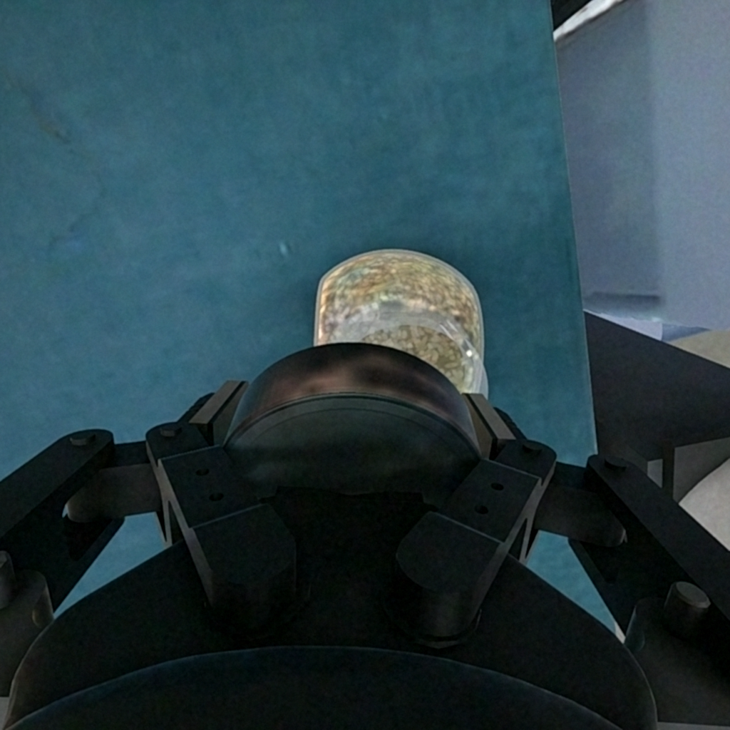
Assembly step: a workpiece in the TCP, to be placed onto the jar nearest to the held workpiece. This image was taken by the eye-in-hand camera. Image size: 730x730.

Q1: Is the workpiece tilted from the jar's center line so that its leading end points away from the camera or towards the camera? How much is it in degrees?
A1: 14.2° towards
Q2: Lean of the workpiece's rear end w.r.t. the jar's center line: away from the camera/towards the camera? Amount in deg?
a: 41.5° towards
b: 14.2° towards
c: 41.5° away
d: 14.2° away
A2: d
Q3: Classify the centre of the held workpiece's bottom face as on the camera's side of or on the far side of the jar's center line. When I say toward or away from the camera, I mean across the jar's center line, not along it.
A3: Camera's side
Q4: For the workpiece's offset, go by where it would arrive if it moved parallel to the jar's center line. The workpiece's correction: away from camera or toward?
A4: Away from the camera.
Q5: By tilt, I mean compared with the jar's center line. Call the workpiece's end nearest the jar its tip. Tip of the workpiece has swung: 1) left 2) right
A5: 2
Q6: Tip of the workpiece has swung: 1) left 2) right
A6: 2
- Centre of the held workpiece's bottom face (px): [353, 441]
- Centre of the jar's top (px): [404, 398]
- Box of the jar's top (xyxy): [320, 315, 487, 470]
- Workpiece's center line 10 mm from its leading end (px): [352, 468]
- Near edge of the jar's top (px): [394, 316]
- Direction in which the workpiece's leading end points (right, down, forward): [0.01, -0.55, 0.83]
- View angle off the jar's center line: 24.6°
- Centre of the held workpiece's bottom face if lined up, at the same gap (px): [418, 447]
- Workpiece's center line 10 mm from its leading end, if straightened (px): [353, 460]
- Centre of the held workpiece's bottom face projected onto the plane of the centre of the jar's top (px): [353, 393]
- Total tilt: 14.7°
